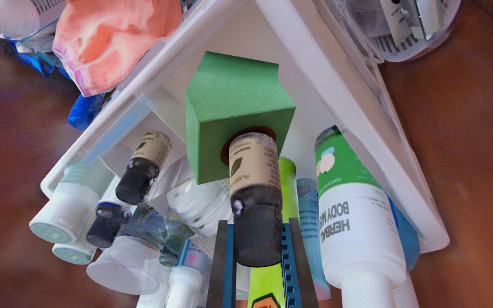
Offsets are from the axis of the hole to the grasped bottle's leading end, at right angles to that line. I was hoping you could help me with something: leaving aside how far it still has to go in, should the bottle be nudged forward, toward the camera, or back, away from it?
back
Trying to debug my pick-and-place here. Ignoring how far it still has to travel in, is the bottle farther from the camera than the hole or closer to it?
Closer
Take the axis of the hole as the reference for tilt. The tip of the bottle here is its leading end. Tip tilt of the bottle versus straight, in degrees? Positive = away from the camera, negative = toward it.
+8°
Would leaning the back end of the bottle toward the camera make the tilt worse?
Yes
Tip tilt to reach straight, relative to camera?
8° toward the camera.
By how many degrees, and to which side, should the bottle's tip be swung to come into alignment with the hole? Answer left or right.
18 degrees, left
